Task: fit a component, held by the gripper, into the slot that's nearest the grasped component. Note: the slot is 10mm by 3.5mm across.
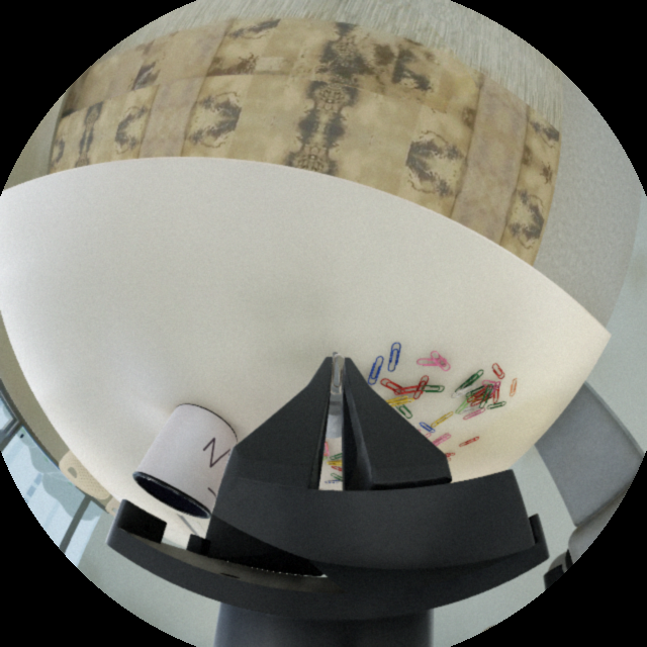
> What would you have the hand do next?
Twist the component 16.0° counterclockwise, as seen from its back end. Then slide it straight in.

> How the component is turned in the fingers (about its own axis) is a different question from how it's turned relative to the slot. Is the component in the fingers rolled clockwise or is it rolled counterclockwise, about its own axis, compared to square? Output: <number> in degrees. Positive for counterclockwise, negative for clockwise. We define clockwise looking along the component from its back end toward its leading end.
-15.7

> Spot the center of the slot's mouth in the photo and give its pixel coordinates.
(334, 403)

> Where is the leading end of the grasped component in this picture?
(335, 394)

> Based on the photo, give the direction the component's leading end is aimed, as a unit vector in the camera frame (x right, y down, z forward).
[-0.03, 0.89, 0.45]

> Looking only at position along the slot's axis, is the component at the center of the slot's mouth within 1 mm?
no

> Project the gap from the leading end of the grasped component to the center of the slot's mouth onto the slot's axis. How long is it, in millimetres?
7 mm

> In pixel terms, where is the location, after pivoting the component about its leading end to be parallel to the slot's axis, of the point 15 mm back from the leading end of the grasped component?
(336, 373)

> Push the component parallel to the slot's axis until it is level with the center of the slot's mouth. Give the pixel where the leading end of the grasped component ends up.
(334, 404)

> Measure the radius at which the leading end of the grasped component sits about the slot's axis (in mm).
1
